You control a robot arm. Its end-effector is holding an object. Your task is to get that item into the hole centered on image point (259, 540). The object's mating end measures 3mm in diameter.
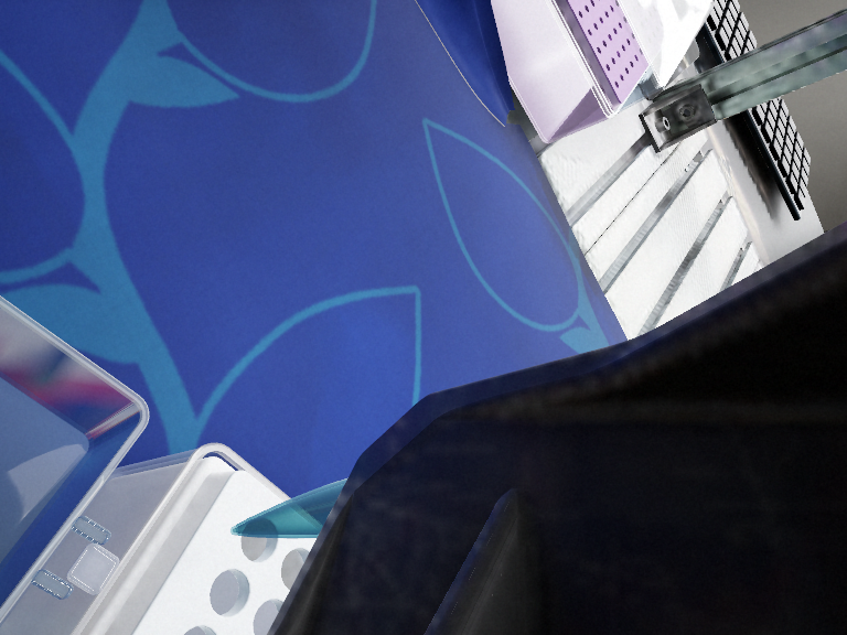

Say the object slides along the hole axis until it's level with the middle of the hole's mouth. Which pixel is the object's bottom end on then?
(214, 531)

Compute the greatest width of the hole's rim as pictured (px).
44 px

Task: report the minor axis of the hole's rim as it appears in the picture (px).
36 px

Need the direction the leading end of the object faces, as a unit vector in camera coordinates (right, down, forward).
[-0.53, 0.30, 0.79]

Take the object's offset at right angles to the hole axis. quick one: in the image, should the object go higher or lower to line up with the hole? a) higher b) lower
b

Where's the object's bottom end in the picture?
(234, 530)

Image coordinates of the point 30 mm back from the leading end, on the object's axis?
(303, 516)

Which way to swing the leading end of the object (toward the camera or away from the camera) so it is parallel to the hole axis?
toward

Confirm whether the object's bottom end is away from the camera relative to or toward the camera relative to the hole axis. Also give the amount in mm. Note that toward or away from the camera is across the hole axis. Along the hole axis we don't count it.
toward, 9 mm

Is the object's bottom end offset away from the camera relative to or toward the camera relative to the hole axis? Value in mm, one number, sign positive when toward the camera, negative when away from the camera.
9

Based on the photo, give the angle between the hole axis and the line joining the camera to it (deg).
33°

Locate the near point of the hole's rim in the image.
(241, 540)

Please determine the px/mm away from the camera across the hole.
4.6

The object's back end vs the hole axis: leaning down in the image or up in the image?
up

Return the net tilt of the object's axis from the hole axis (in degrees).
13°
